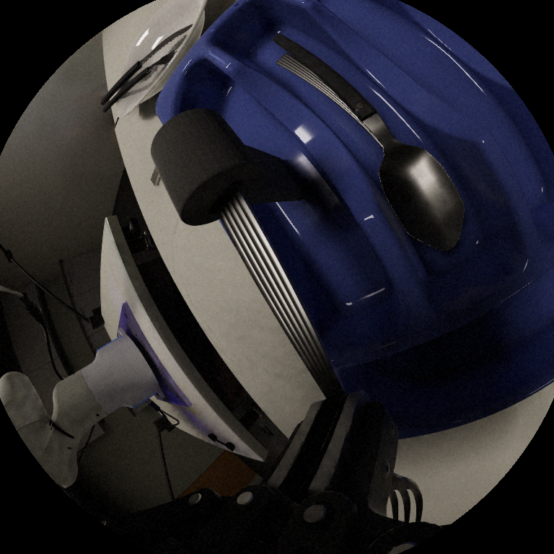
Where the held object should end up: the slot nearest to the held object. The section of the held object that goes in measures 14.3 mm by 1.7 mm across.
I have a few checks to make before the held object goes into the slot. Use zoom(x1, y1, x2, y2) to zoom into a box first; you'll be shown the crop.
zoom(120, 150, 330, 360)
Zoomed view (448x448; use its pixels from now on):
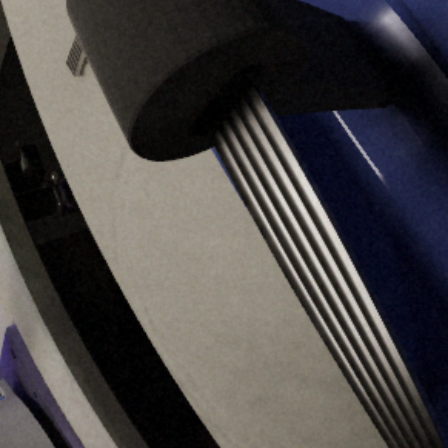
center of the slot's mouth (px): (222, 102)
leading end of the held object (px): (230, 109)
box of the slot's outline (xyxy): [188, 64, 266, 135]
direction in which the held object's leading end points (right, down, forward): [-0.49, -0.86, 0.15]
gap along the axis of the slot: 1.7 mm
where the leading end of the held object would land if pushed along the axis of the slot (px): (226, 102)
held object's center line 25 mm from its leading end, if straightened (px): (305, 229)
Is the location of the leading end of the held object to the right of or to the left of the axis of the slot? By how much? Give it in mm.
0.5 mm right
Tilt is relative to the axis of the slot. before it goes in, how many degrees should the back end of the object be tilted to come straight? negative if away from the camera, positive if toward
-8.7°
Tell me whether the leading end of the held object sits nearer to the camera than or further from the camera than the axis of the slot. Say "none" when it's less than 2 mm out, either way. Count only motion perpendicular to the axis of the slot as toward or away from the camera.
none
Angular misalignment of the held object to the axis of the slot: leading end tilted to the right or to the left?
right
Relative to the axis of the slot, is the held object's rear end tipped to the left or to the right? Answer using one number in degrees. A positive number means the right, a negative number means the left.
-2.3
